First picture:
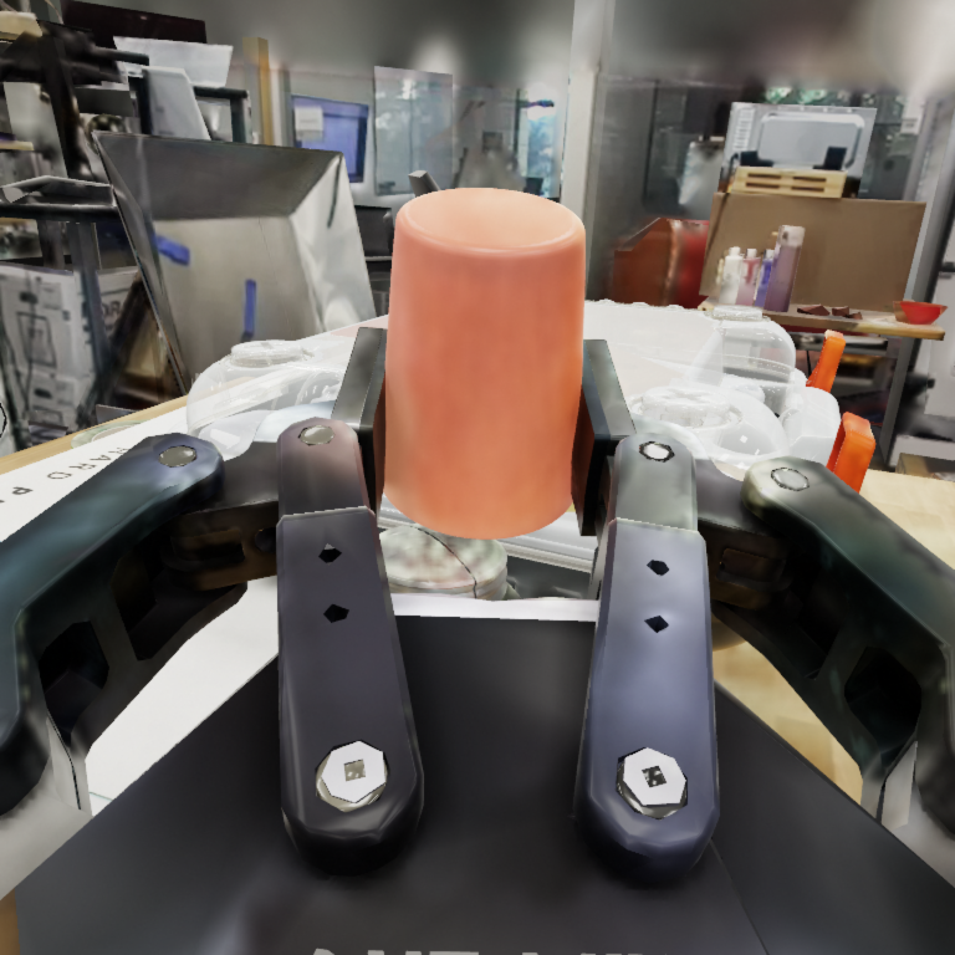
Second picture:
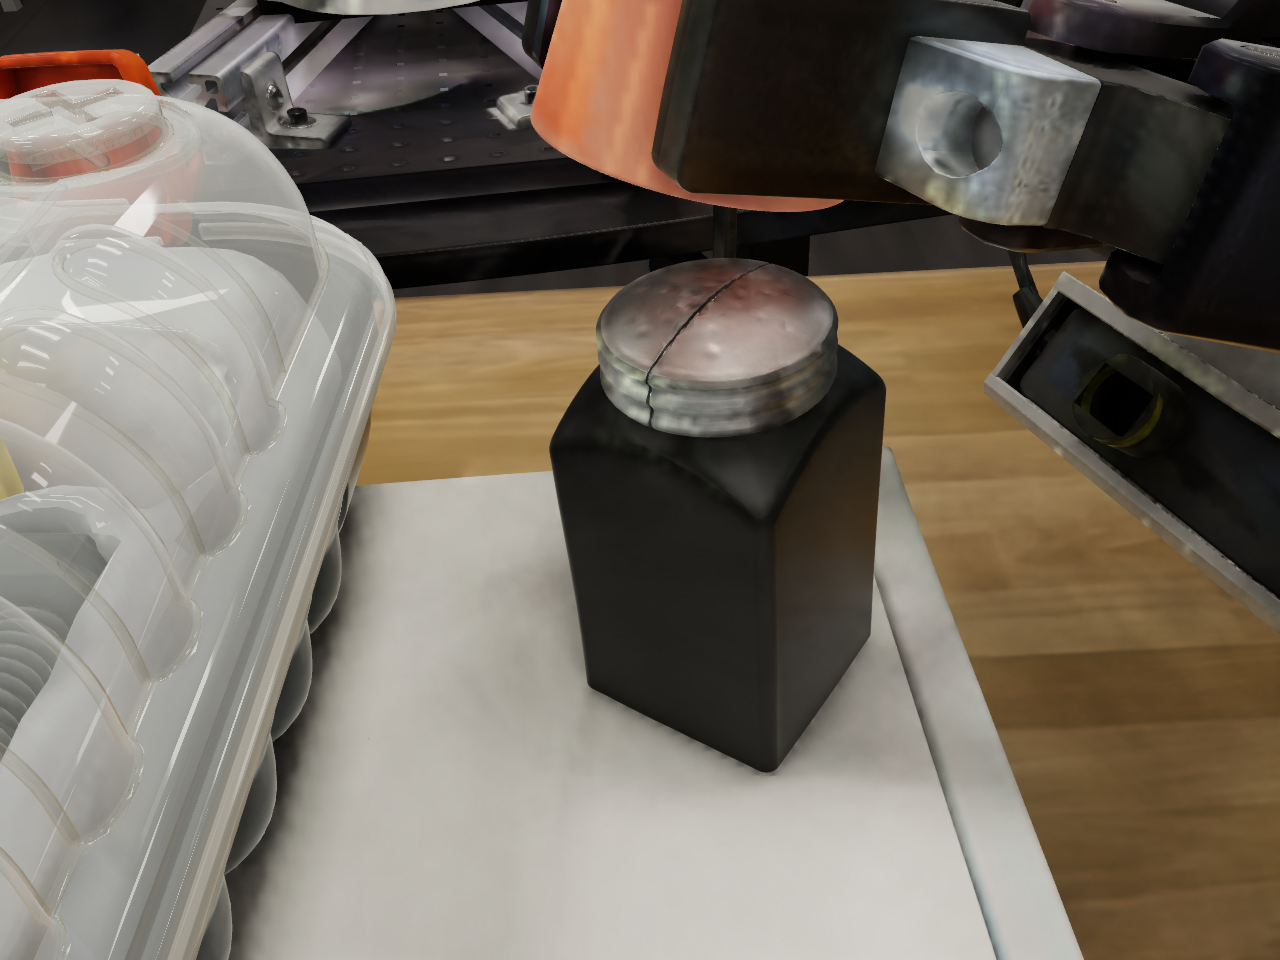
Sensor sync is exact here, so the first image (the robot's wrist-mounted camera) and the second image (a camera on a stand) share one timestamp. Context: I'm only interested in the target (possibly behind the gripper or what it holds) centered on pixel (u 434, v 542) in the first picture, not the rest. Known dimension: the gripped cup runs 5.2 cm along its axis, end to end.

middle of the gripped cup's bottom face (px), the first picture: (478, 473)
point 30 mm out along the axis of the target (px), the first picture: (437, 404)
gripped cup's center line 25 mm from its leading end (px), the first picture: (483, 365)
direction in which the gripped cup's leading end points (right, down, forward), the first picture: [-0.04, 0.78, 0.62]
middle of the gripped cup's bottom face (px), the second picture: (691, 153)
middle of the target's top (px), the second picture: (724, 295)
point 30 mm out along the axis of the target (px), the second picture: (723, 56)
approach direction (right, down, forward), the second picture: [0.05, 0.78, 0.63]
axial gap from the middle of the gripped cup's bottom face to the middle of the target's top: 15.8 mm
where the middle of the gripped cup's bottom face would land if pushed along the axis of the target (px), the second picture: (694, 267)
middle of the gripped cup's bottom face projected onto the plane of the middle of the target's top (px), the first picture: (474, 542)

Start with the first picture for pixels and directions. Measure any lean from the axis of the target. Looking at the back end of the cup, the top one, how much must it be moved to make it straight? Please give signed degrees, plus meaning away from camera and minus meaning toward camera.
+17.0°

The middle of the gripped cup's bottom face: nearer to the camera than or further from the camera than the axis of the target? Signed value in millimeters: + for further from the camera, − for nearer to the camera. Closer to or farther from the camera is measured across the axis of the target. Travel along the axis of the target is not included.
0.2

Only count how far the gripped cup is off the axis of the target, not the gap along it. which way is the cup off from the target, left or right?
right

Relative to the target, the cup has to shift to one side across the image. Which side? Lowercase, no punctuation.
left
